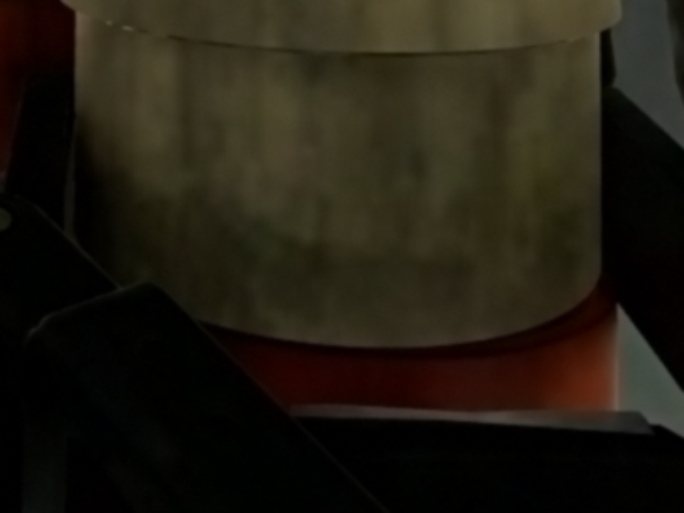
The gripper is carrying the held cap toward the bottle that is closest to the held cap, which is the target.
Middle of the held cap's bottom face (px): (328, 240)
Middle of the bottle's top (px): (329, 219)
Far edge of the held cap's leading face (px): (328, 173)
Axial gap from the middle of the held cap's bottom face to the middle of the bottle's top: 5 mm
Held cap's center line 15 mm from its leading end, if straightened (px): (328, 349)
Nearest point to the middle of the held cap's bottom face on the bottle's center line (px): (329, 258)
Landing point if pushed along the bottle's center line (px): (328, 202)
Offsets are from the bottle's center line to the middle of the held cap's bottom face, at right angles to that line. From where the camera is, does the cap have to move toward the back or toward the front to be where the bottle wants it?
front
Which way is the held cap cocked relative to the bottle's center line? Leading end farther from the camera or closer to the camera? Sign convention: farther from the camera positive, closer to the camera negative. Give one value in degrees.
+5
